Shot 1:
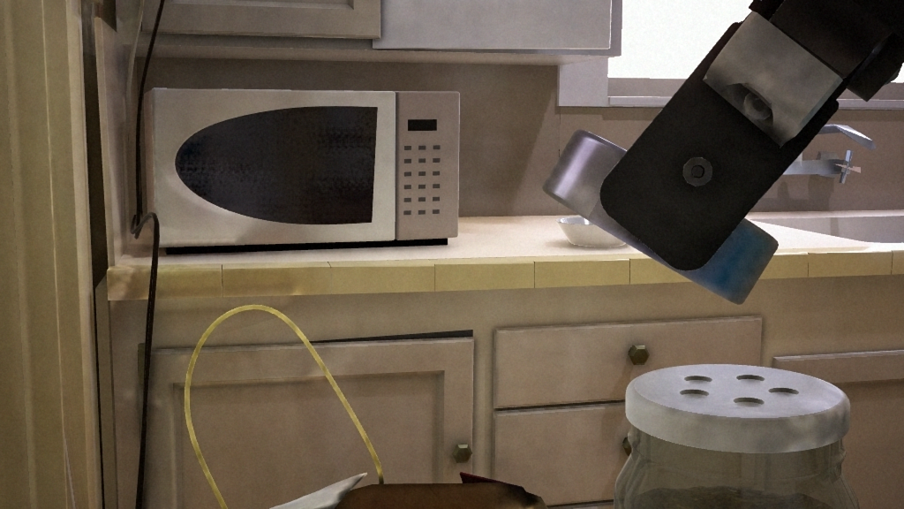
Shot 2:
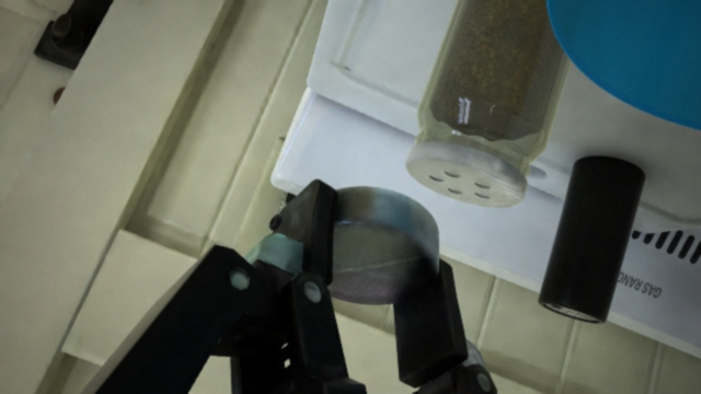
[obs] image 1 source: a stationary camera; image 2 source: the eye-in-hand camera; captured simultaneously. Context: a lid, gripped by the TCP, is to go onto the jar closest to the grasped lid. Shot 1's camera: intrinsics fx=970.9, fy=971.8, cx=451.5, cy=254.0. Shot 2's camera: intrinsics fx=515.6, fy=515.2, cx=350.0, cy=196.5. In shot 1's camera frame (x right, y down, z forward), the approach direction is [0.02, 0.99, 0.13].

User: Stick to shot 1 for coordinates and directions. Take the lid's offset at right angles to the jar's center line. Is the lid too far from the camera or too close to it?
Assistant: Too far from the camera, by 15.2 mm.

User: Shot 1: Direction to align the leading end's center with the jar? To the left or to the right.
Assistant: right

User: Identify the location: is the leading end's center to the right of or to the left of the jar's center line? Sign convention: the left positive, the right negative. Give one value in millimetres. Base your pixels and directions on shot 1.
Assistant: 17.8

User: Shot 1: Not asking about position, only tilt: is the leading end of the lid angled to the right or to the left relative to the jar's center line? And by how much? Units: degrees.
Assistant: left, 30°
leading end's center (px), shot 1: (639, 246)
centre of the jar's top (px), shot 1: (735, 388)
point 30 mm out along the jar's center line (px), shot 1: (738, 221)
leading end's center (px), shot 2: (369, 232)
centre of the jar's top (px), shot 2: (461, 185)
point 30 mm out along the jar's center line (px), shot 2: (432, 273)
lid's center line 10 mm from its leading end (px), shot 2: (366, 257)
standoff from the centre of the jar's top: 23.5 mm
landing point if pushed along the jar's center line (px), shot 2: (393, 166)
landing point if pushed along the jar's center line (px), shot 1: (638, 364)
